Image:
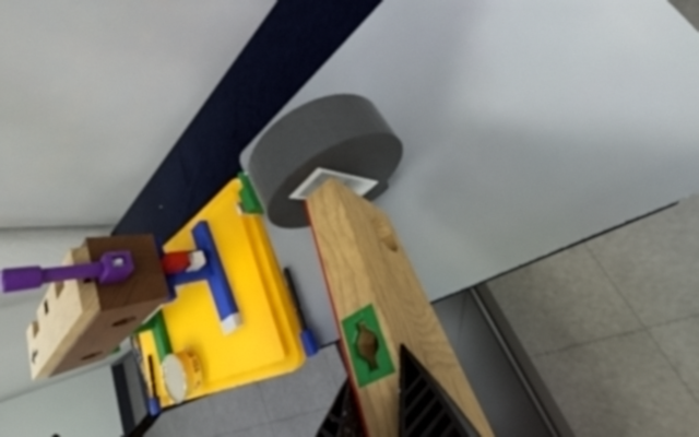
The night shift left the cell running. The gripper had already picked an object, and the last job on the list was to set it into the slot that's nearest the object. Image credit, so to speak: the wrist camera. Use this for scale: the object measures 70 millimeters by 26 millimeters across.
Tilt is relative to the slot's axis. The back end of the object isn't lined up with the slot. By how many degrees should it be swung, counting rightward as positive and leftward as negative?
+7°
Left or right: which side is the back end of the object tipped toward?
Left
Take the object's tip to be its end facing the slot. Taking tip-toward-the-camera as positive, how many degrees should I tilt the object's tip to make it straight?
19 degrees
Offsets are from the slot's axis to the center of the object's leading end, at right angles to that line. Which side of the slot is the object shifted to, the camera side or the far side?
The camera side, 3.6 mm.
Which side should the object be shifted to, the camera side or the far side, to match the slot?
The far side, 3.6 mm.
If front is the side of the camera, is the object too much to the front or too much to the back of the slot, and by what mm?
Too much to the front, 3.6 mm.
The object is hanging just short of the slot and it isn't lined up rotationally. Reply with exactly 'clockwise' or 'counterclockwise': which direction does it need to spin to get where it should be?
counterclockwise
